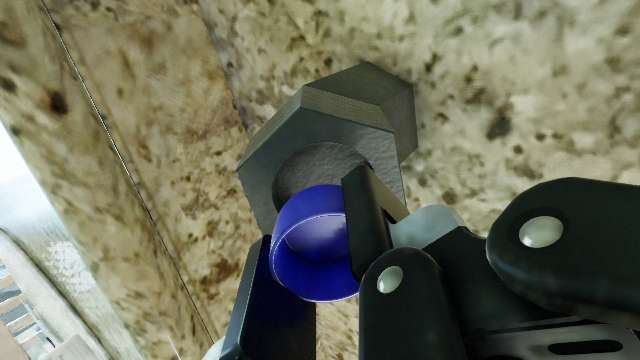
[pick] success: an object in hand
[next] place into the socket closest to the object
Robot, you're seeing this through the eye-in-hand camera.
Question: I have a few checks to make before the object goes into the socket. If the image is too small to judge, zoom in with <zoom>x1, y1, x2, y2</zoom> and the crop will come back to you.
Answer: <zoom>230, 100, 430, 300</zoom>
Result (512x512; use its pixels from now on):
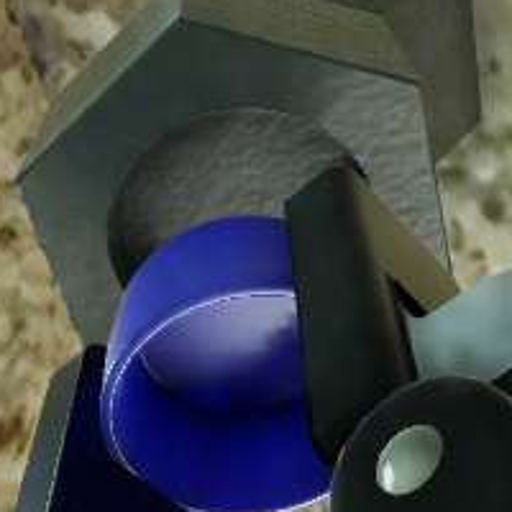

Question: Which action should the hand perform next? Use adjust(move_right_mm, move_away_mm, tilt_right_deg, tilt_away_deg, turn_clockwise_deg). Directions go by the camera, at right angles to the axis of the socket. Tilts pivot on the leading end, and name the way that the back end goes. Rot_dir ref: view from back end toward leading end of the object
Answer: adjust(0.2, -0.1, -3, -4, 0)
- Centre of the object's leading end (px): (244, 317)
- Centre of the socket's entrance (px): (242, 237)
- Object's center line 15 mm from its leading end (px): (256, 414)
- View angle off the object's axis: 38.7 degrees
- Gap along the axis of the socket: 17.6 mm
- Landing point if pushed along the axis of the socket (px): (240, 238)
